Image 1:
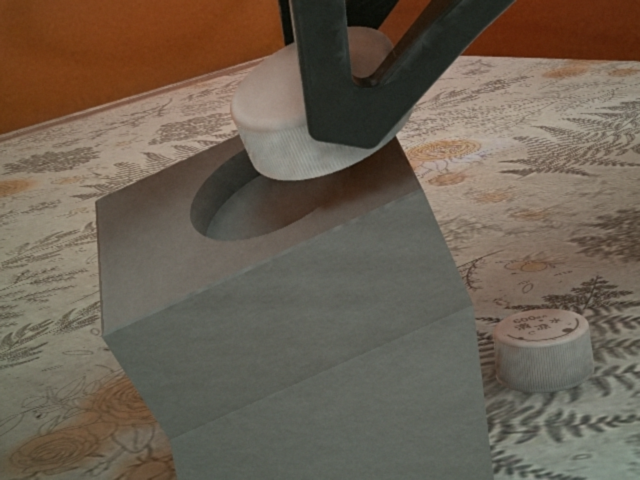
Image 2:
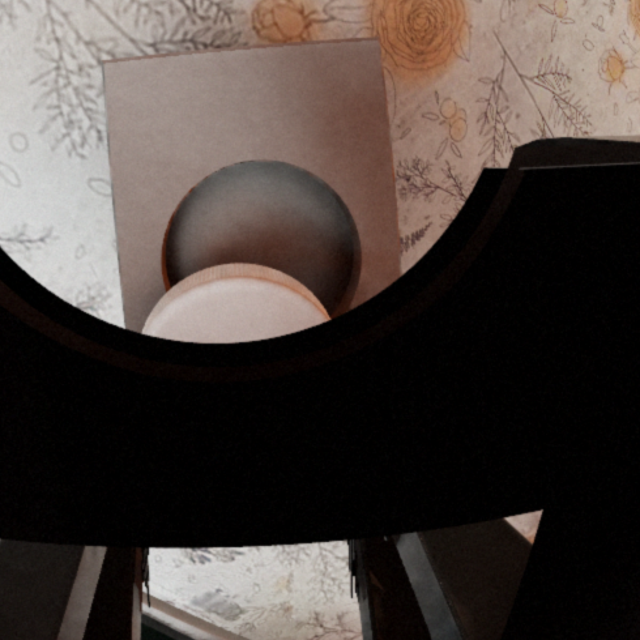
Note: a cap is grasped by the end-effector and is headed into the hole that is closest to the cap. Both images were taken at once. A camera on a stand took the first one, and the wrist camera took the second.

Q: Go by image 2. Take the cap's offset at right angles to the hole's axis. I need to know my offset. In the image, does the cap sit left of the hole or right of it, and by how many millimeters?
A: Left of it, 4.9 mm
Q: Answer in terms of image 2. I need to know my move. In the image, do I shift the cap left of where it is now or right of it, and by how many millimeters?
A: Right of it, 4.9 mm
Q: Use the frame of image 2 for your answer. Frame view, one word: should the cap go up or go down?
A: up
